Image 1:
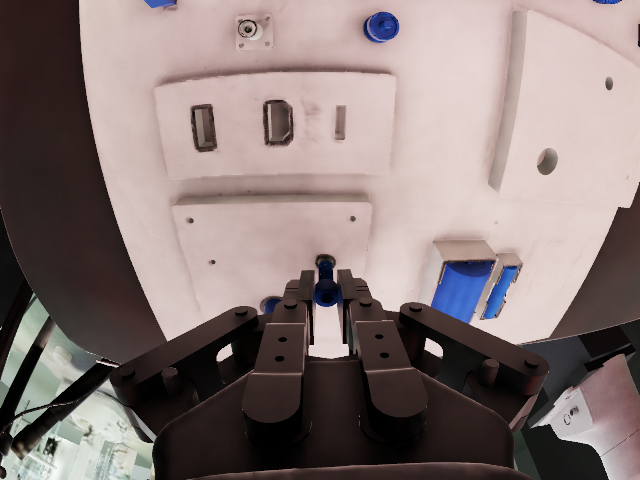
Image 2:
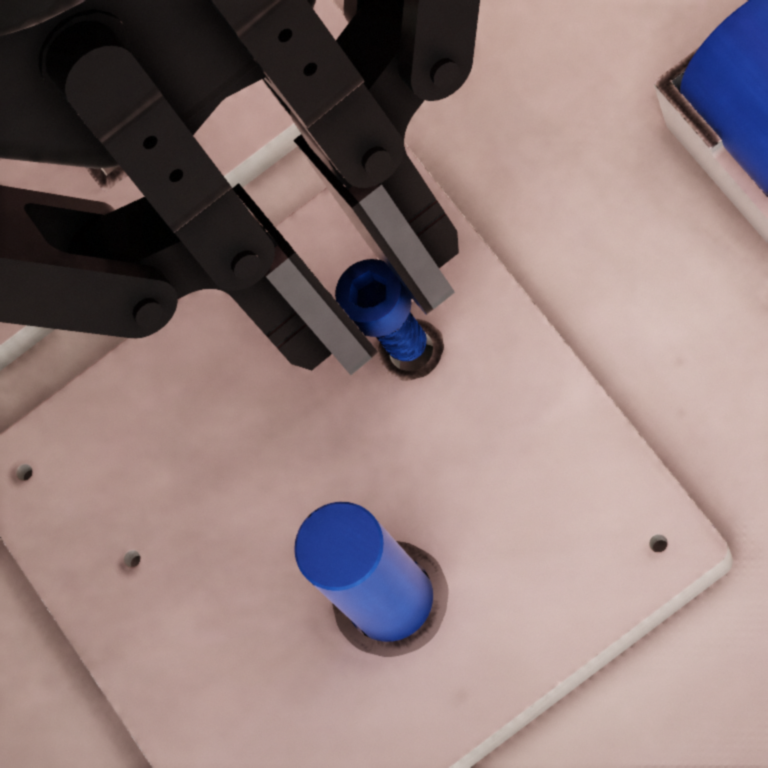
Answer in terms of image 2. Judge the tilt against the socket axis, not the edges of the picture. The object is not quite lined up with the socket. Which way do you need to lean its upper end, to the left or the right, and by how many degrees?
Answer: To the right, 2°
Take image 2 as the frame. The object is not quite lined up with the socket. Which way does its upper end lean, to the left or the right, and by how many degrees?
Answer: To the left, 2°
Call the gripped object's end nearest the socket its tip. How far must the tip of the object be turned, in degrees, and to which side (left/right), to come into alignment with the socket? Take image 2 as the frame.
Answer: 2 degrees, left
